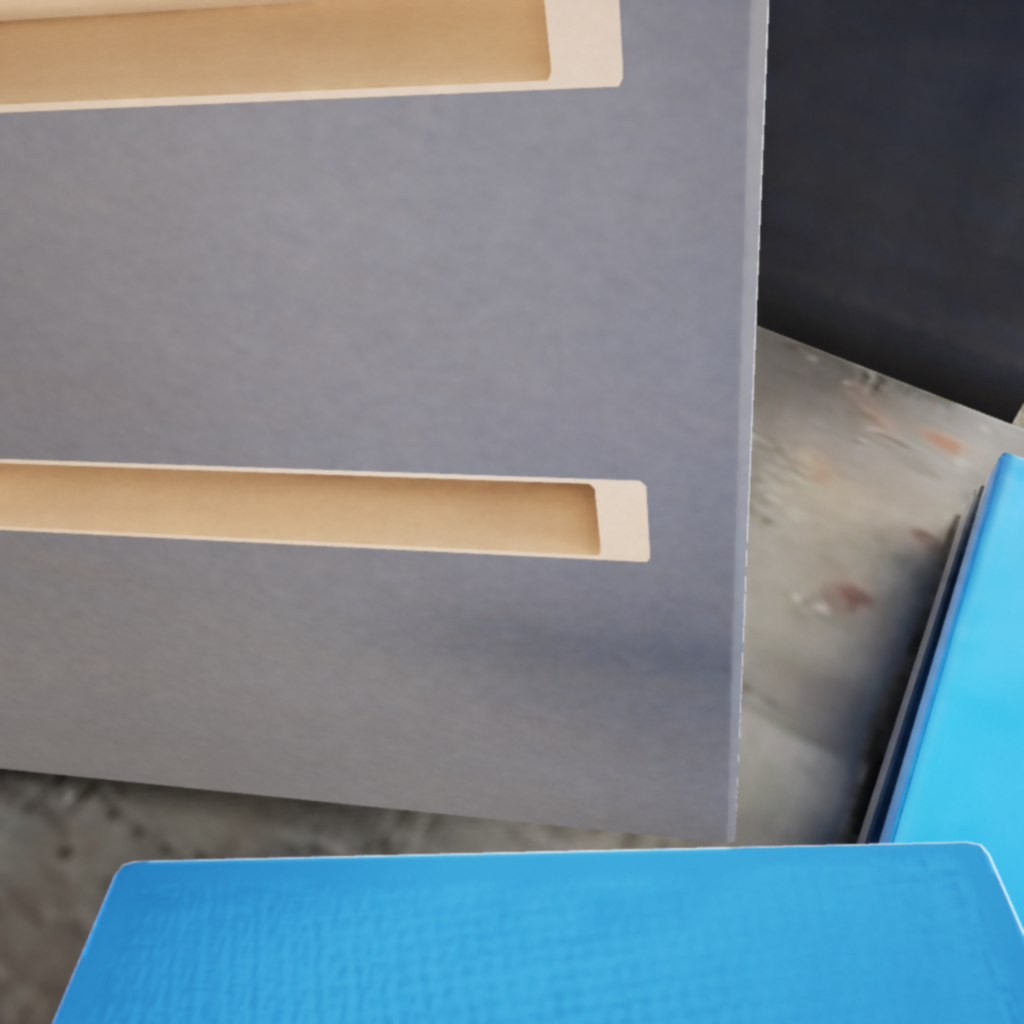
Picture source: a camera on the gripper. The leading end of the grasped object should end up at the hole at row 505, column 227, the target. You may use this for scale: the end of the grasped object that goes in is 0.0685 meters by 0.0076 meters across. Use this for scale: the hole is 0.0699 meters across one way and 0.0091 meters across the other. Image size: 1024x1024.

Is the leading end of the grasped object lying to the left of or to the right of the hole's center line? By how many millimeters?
right, 36.2 mm

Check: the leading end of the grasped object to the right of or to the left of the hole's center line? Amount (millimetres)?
right, 36.2 mm
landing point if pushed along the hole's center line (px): (592, 619)
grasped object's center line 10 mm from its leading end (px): (551, 986)
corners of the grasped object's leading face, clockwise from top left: (131, 843), (986, 837), (967, 899), (153, 903)
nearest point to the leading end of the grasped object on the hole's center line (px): (111, 743)

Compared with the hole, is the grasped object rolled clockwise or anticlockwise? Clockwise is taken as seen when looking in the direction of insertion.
clockwise

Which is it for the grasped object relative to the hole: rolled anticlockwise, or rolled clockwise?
clockwise
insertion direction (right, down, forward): [0.18, -0.72, 0.67]
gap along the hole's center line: 25.8 mm

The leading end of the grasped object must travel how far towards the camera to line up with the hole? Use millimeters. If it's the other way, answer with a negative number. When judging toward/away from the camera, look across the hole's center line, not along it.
+0.3
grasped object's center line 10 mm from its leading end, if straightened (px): (531, 998)

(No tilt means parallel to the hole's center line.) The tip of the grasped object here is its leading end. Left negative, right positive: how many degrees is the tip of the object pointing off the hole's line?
-5°
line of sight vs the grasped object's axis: 53 deg
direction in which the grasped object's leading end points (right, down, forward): [0.03, -0.56, 0.83]
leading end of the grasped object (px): (551, 871)

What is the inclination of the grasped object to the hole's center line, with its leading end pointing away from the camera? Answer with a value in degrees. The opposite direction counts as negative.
+15
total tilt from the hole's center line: 15 deg
